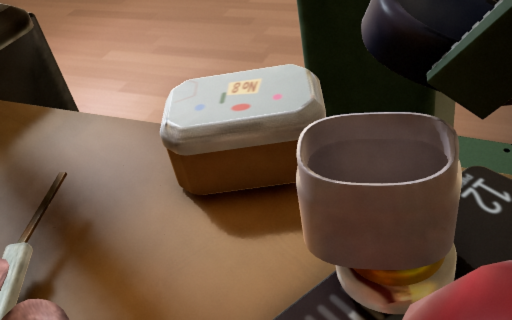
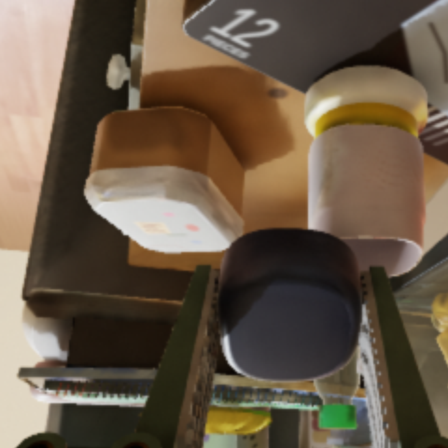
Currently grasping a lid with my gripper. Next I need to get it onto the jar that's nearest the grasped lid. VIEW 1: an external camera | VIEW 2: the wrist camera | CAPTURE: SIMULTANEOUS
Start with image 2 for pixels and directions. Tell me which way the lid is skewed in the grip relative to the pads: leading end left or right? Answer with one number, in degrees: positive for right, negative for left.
-1

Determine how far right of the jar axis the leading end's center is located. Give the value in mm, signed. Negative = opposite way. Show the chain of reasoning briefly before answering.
Leading end at (290, 290), jar at (365, 260)
Gap along the axis ≈ 17.7 mm
Pushed straight on, it lands at (292, 238)
Its miss has a component of 73.9 px left
Scale that way ≈ 2.83 px/mm
Offset = 73.9 / 2.83 = 26.1 mm
So: -26.1

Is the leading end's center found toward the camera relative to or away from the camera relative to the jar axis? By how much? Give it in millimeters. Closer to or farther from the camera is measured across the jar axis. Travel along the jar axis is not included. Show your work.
Image 2: leading end at (290, 290), jar at (365, 260)
Image 1: leading end at (442, 57), jar at (375, 146)
Let g be the gap along the axis, d the offset away from image 2's camera, and s the offset to the right in image 2
s ≈ -26.1 mm
In image 2 it looks 9.7 mm out along the axis: 0.96 g + 0.28 d + 0.02 s = 9.7
In image 1 it looks 24.3 mm across the axis (right is positive): -1.0 d + 0.02 s = 24.3
Solving: g = 17.9 mm, d = -24.8 mm
So: toward, 24.8 mm

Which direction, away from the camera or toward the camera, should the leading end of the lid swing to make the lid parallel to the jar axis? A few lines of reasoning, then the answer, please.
If it were straight, the lid would be seen about 76° from end-on
It's seen about 53° from end-on
Its back end leans 76 - 53 = 23° toward the camera, so its leading end points away from the camera
So: toward

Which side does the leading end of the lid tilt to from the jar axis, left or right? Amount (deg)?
left, 3 deg

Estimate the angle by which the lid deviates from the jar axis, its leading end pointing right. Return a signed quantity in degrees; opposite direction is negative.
-3

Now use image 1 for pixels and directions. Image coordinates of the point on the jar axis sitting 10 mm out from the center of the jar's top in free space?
(374, 122)

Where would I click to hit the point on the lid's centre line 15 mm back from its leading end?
(463, 21)

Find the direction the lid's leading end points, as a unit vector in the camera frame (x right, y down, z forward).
[-0.24, 0.68, 0.69]

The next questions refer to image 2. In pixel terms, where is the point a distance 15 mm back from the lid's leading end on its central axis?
(290, 328)

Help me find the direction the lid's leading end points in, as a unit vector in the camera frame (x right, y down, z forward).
[-0.01, -0.68, 0.73]

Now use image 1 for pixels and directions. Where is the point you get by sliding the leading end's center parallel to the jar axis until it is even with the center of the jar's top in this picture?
(439, 99)

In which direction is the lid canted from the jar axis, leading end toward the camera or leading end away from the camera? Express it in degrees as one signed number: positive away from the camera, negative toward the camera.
1
